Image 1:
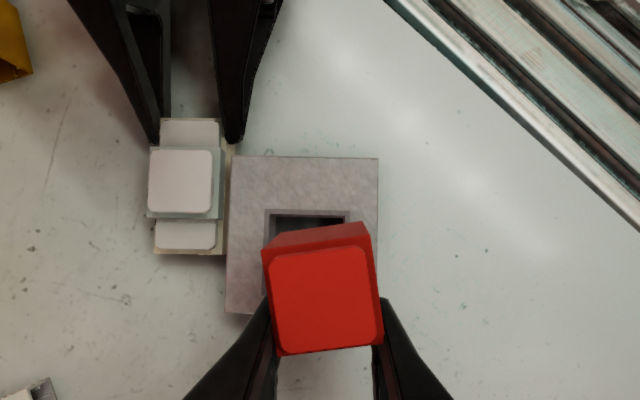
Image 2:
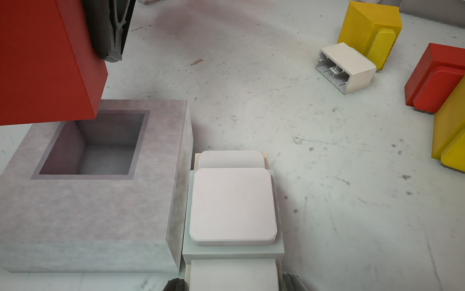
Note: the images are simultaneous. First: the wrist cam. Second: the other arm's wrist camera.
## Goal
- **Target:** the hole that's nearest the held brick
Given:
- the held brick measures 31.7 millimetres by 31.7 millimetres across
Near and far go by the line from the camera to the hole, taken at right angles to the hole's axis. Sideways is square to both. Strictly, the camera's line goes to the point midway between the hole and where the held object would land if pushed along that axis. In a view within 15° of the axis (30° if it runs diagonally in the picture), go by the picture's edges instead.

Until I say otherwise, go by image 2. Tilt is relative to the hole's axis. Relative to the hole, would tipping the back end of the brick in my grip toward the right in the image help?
No
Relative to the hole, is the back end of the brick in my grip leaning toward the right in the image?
Yes
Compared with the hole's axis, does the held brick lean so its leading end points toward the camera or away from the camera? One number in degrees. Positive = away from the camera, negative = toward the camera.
-6
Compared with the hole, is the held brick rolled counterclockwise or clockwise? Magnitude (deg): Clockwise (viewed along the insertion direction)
Counterclockwise, 10 degrees
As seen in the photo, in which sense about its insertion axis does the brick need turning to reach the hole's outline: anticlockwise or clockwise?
clockwise
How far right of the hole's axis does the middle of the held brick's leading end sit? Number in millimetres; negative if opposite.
-4.8
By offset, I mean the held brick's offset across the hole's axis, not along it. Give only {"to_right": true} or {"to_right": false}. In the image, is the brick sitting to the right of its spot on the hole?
{"to_right": false}
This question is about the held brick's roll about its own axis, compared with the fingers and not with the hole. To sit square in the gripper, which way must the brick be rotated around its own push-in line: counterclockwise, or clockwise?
It must be rotated clockwise, by 10 degrees.
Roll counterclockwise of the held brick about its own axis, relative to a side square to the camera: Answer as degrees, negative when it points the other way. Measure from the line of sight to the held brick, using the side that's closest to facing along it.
-24
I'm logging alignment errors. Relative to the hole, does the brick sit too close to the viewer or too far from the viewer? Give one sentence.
It sits too far from the viewer.
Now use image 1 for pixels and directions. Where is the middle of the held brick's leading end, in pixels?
(327, 267)
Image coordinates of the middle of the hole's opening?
(306, 252)
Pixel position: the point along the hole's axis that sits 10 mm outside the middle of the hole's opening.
(304, 253)
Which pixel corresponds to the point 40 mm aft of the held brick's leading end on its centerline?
(322, 298)
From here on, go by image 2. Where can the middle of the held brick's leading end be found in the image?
(56, 97)
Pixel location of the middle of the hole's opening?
(96, 141)
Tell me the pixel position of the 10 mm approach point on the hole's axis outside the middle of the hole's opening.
(87, 123)
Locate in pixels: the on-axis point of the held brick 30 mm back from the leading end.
(20, 9)
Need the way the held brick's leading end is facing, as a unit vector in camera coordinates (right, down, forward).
[-0.04, 0.75, 0.66]
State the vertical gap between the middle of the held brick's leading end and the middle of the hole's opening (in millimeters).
19.0 mm
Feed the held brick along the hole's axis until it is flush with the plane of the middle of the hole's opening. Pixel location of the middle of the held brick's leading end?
(77, 132)
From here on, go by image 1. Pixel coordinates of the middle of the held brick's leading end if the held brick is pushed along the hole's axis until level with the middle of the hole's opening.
(327, 264)
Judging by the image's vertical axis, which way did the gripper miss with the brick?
Down
